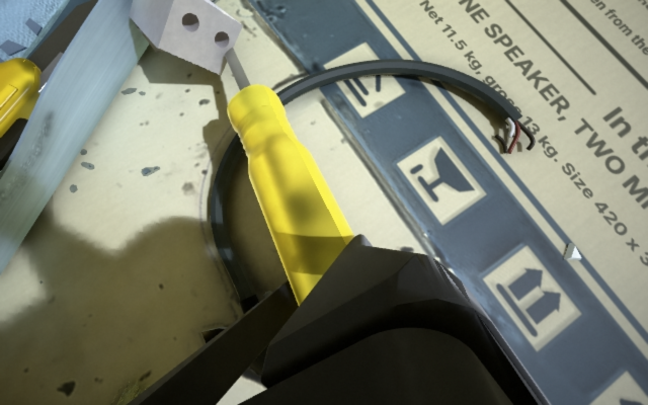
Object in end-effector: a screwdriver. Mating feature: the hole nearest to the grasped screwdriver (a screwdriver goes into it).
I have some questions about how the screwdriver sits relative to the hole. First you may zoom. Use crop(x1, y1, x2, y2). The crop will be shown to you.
crop(170, 0, 280, 110)
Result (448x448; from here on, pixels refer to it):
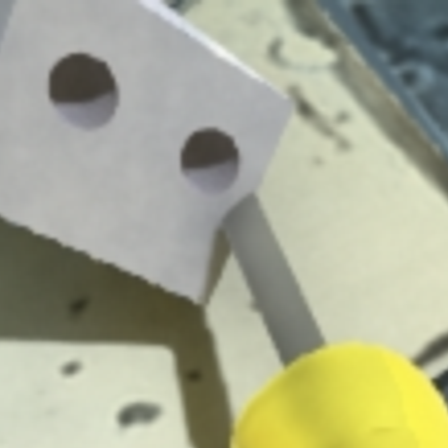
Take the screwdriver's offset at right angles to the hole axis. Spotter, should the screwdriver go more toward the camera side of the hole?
Yes
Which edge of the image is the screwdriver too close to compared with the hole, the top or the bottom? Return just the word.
bottom
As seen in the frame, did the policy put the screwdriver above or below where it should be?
Below
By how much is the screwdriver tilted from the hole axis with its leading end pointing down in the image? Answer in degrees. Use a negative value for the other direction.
-15
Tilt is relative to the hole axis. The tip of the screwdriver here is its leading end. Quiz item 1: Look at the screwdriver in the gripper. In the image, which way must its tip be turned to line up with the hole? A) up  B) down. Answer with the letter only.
B
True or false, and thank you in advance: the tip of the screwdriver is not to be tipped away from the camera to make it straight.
True
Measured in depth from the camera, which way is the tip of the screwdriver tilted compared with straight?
Away from the camera
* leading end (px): (237, 206)
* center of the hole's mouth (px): (210, 162)
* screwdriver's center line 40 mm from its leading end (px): (323, 396)
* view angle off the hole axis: 31°
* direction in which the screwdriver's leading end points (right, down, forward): [-0.41, -0.81, 0.42]
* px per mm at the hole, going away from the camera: 7.6
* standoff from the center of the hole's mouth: 3 mm
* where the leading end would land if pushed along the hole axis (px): (226, 197)
